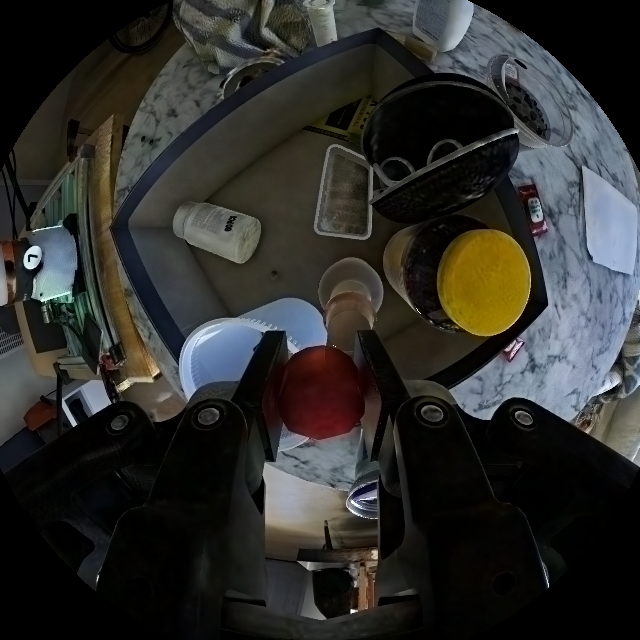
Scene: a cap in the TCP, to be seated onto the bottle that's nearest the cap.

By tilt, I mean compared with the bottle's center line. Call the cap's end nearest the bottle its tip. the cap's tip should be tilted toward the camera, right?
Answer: no

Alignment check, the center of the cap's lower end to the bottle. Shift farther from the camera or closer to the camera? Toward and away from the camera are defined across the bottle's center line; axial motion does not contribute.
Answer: closer

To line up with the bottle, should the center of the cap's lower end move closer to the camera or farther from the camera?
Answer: closer

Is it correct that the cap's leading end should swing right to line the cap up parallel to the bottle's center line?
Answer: yes
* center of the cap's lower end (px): (320, 379)
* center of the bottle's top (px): (349, 331)
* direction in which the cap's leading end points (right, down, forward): [-0.01, -0.37, 0.93]
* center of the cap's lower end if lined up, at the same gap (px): (346, 362)
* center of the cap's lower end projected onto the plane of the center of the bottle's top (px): (329, 345)
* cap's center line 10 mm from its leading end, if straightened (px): (315, 397)
